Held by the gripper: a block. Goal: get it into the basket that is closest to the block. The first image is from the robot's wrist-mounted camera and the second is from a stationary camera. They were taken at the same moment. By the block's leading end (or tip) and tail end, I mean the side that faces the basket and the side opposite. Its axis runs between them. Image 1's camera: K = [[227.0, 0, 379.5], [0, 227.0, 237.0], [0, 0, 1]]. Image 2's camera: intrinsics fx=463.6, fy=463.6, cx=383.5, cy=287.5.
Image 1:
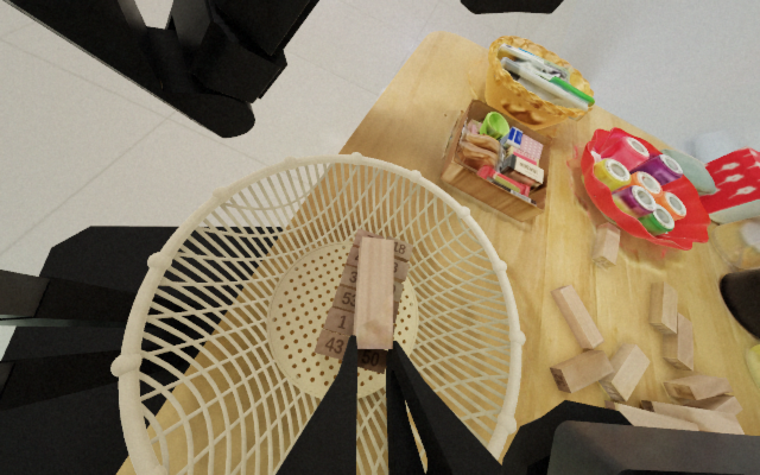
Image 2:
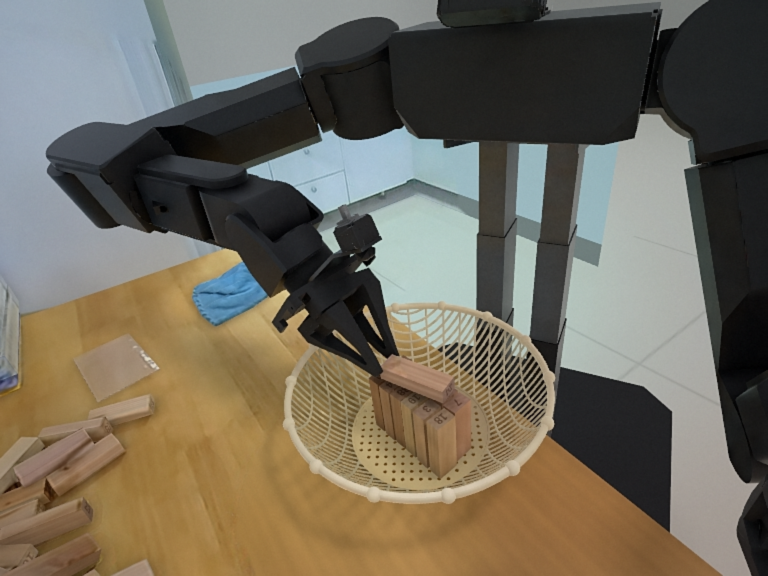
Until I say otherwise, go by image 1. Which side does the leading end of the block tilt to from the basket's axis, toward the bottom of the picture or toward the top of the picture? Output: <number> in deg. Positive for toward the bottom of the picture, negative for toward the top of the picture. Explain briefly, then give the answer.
Leading end at (372, 291)
10 mm back along its center line: (375, 289)
If it were straight, that would be at (375, 289)
The difference has a component of 0.3 px toward the bottom of the picture
At about 1.63 px/mm, that's 0.3 / 1.63 = 0.2 mm
Its tail end leans asin(0.2 / 10) = 1° that way, so its leading end points toward the top of the picture
Answer: -1
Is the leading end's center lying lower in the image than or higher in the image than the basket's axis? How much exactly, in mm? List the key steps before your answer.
Leading end at (372, 291), basket at (358, 303)
Gap along the axis ≈ 3.0 mm
Pushed straight in, it lands at (371, 292)
Its miss has a component of 10.9 px toward the top of the picture
Scale that way ≈ 1.55 px/mm
Offset = 10.9 / 1.55 = 7.0 mm
Answer: 7.0 mm higher
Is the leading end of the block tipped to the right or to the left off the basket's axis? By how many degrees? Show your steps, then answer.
Leading end at (372, 291)
10 mm back along its center line: (375, 289)
If it were straight, that would be at (375, 289)
The difference has a component of 0.0 px to the left
At about 1.58 px/mm, that's 0.0 / 1.58 = 0.0 mm
Its tail end leans asin(0.0 / 10) = 0° that way
Answer: 0°
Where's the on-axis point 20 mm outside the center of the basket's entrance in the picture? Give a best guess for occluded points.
(363, 299)
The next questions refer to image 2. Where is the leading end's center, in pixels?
(417, 383)
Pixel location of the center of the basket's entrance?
(415, 377)
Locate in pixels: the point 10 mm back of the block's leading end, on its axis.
(416, 374)
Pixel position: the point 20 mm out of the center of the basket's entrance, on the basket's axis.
(413, 361)
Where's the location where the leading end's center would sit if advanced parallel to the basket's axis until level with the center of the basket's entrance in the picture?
(417, 385)
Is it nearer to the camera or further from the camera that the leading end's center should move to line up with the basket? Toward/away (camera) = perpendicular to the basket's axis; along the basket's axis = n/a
Further
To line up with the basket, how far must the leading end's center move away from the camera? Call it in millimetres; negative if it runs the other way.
10.8
